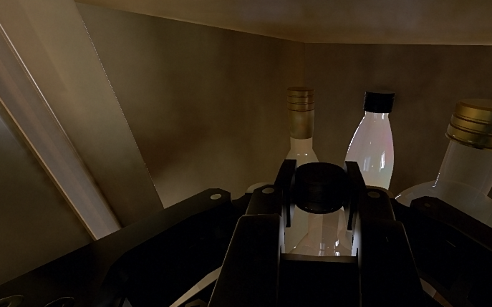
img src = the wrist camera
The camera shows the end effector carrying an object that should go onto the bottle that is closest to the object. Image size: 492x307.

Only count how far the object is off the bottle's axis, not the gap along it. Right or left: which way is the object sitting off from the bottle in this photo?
left

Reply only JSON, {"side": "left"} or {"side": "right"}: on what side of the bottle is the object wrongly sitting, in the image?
{"side": "left"}

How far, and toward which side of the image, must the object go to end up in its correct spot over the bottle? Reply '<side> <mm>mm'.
right 5.8mm

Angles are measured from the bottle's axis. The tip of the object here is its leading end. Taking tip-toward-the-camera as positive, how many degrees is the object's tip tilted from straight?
4 degrees

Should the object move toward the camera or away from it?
away

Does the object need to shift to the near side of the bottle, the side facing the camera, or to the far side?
far
